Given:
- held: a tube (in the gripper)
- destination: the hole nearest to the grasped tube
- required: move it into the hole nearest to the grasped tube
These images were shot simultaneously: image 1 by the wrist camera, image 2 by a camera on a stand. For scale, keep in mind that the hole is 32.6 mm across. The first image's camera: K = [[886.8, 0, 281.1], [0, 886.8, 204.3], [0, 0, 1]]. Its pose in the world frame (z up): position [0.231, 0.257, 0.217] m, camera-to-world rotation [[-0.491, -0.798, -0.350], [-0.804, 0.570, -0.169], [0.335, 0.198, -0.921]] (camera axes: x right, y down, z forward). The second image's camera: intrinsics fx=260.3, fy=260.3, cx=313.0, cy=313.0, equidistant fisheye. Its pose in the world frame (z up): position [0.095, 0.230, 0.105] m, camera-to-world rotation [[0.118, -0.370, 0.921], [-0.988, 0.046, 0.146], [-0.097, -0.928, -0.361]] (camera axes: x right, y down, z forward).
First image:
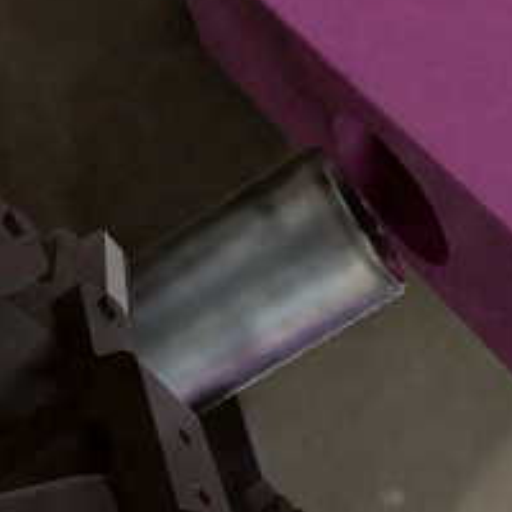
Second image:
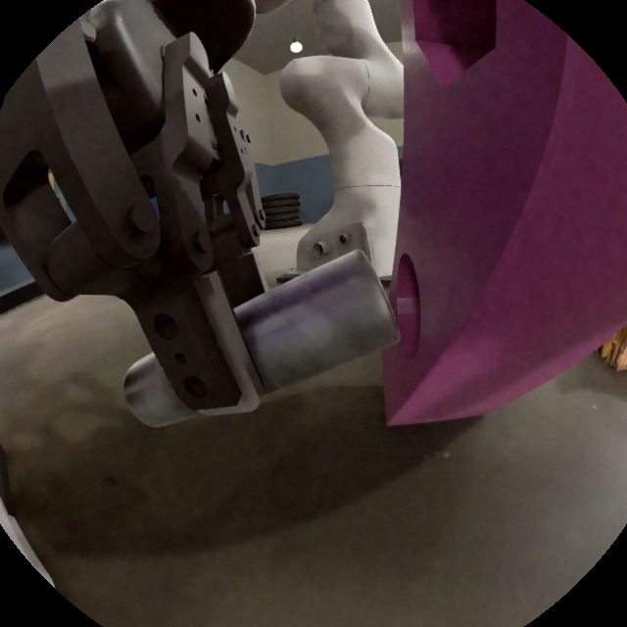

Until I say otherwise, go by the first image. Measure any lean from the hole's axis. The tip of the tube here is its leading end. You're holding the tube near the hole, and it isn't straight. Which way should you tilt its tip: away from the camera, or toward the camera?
away

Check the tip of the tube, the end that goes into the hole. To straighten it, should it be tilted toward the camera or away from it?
Away from it

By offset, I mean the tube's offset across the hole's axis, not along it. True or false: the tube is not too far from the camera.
True
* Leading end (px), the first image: x=361, y=214
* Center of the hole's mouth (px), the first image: x=388, y=191
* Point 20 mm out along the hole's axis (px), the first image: x=299, y=256
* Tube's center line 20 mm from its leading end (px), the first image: x=266, y=274
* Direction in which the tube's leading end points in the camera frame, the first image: [0.83, -0.53, -0.20]
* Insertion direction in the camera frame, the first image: [0.80, -0.57, 0.17]
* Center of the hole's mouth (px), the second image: x=406, y=307
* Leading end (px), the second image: x=381, y=294
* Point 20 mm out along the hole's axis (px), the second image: x=340, y=310
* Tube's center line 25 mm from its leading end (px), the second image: x=305, y=327
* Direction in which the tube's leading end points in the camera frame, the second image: [0.90, -0.40, -0.18]
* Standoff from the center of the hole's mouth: 7.6 mm
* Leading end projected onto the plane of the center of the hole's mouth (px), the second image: x=405, y=293
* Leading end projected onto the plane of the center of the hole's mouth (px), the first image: x=395, y=189
